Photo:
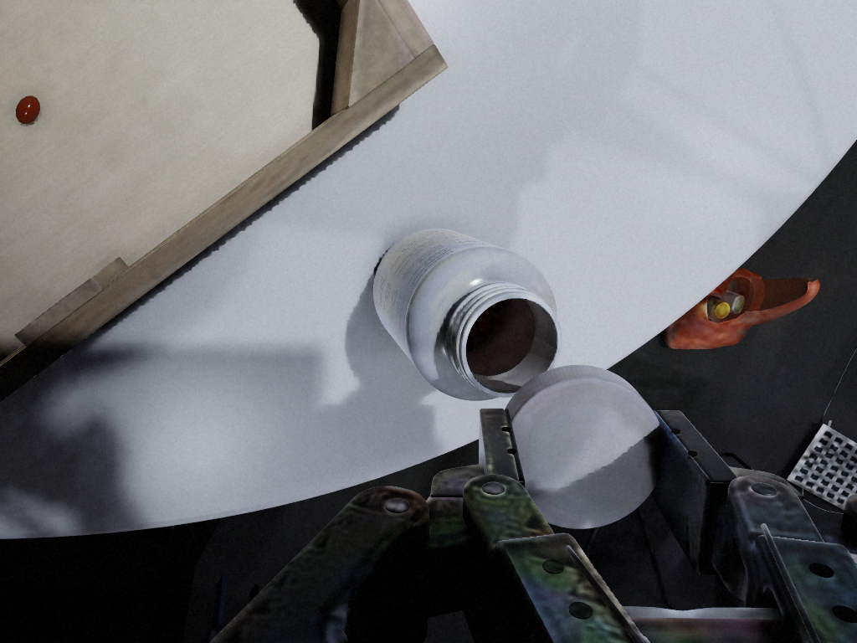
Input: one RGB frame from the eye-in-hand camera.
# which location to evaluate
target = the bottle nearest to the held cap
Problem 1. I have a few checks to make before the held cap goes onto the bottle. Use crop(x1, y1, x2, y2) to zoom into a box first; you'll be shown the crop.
crop(410, 240, 720, 550)
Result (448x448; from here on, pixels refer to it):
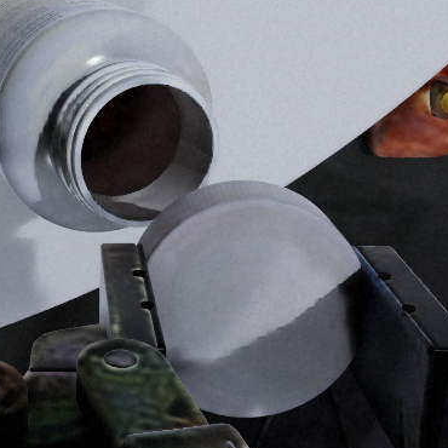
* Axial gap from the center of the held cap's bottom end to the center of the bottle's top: 43 mm
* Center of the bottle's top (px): (148, 153)

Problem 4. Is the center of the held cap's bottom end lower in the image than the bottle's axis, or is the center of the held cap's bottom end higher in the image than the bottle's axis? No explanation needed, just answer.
Lower

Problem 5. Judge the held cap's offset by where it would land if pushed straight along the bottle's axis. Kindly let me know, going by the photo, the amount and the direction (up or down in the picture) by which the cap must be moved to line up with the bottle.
Up, 13 mm
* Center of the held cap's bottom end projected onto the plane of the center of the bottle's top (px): (145, 207)

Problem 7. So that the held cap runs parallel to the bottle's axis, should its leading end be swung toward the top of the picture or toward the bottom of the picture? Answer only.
Up
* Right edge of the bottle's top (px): (220, 147)
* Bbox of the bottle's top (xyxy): [73, 77, 219, 227]
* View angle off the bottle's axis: 28.1 deg
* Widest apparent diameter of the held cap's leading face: 225 px
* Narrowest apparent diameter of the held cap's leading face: 207 px

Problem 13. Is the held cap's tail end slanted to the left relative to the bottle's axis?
Yes
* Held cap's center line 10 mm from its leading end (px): (250, 310)
